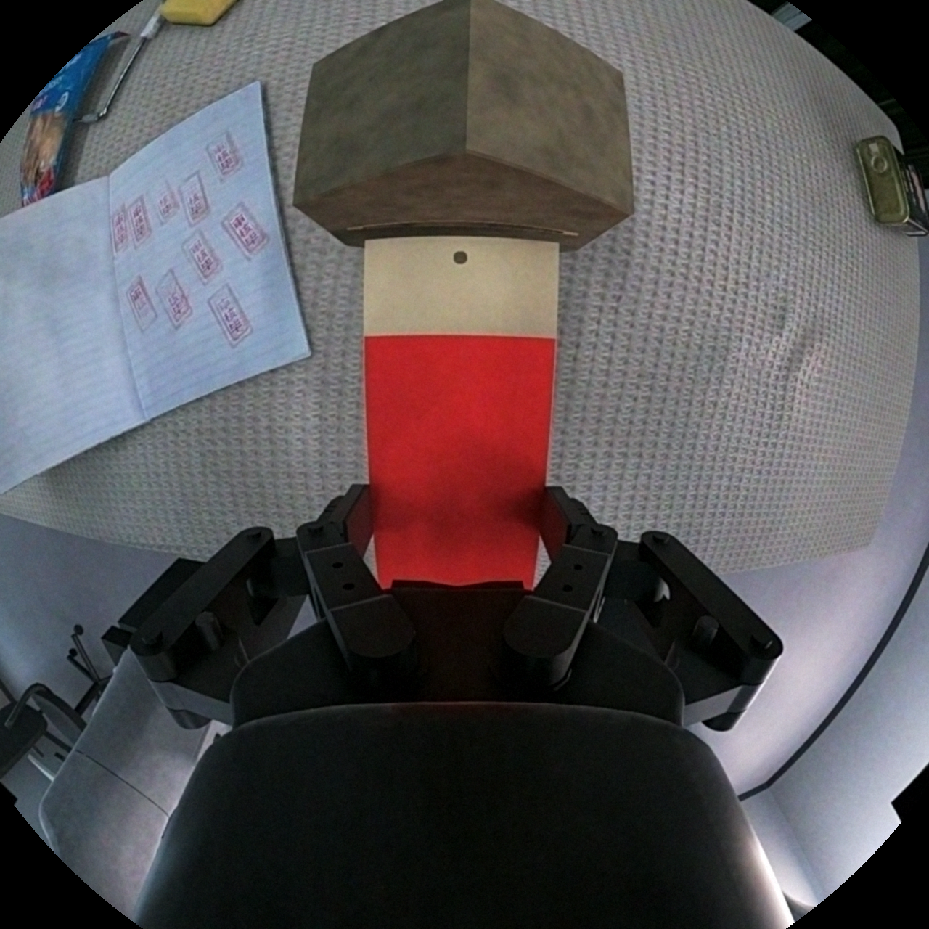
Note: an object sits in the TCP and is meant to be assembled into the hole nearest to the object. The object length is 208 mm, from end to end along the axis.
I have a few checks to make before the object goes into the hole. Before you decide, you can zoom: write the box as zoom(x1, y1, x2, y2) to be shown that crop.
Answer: zoom(210, 80, 730, 600)
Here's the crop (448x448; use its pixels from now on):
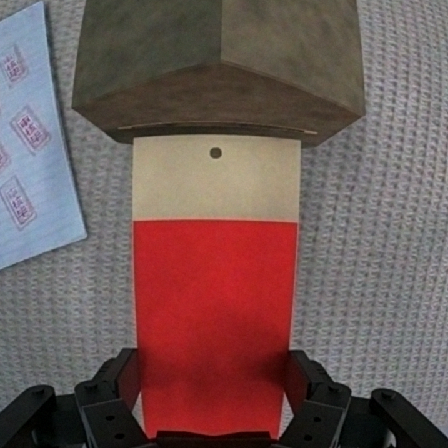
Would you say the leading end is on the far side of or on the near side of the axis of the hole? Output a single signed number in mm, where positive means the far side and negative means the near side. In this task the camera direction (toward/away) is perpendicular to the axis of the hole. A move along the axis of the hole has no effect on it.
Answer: -2
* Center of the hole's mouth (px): [217, 123]
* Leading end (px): [217, 134]
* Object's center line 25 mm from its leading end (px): [216, 192]
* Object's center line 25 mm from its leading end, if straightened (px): [215, 192]
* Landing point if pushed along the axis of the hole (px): [217, 122]
